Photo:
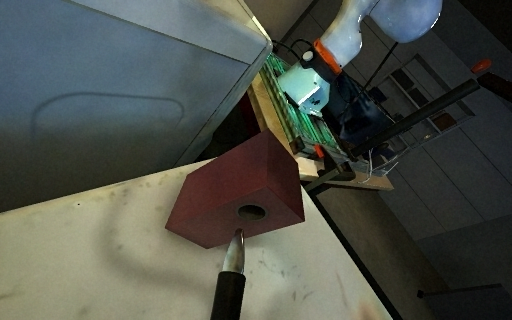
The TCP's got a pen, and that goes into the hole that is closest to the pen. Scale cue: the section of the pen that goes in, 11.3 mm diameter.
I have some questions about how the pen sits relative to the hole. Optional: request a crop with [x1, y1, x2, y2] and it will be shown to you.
[150, 140, 330, 320]
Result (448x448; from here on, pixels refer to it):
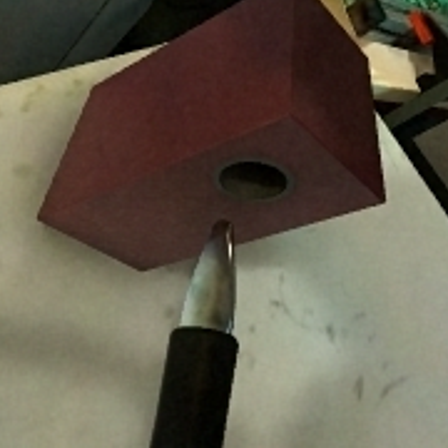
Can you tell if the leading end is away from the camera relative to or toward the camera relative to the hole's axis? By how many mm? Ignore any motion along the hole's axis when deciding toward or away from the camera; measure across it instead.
Away, 1.7 mm
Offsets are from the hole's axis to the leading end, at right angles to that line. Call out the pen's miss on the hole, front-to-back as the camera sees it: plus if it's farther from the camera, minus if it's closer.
+1.7 mm
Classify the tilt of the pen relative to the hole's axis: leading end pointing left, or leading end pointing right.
Right
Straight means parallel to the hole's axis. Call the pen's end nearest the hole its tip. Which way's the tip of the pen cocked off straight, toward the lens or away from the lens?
Toward
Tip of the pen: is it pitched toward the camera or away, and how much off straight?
Toward, 4°
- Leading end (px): (224, 222)
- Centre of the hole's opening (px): (253, 181)
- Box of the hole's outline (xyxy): [219, 161, 287, 199]
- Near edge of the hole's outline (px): (255, 162)
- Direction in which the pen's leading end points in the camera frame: [0.10, -0.73, 0.68]
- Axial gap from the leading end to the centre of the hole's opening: 8.3 mm
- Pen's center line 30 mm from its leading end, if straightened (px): (198, 418)
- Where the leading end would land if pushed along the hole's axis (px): (229, 183)
